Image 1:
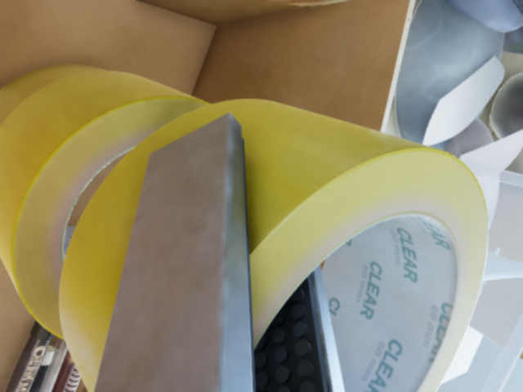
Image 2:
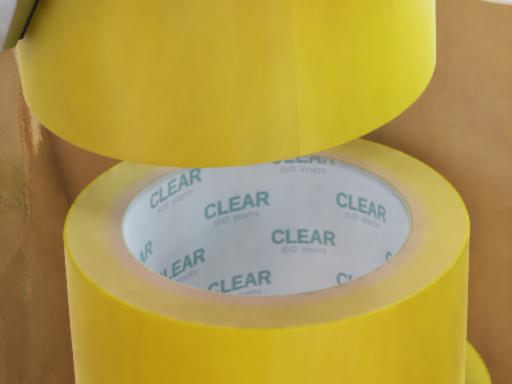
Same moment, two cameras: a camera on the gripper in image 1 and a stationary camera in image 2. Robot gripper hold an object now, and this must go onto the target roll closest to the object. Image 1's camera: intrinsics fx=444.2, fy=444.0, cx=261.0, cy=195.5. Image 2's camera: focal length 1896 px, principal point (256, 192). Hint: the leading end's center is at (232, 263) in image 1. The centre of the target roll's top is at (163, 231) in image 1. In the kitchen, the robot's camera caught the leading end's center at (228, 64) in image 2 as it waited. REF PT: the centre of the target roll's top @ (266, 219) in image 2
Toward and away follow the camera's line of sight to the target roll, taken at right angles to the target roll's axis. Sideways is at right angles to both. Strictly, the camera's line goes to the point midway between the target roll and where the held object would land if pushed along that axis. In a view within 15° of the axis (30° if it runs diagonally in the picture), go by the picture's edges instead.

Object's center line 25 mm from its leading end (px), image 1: (276, 298)
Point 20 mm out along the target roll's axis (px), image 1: (186, 252)
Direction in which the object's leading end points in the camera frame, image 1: [-0.60, -0.33, 0.73]
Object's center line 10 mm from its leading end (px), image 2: (226, 32)
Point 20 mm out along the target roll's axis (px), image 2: (264, 159)
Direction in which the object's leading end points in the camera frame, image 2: [0.07, 0.85, 0.51]
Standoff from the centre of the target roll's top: 48.9 mm
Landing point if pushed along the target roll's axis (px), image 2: (233, 214)
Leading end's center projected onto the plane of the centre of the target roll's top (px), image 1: (166, 210)
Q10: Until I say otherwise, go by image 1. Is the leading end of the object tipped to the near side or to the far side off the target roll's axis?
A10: Far side
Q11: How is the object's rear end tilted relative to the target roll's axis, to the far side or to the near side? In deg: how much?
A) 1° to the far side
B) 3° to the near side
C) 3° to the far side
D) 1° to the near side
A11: B
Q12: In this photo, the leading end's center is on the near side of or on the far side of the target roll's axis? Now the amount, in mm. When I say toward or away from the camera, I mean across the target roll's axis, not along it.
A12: 6.1 mm to the near side
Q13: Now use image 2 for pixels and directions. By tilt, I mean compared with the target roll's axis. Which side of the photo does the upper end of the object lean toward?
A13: The left.
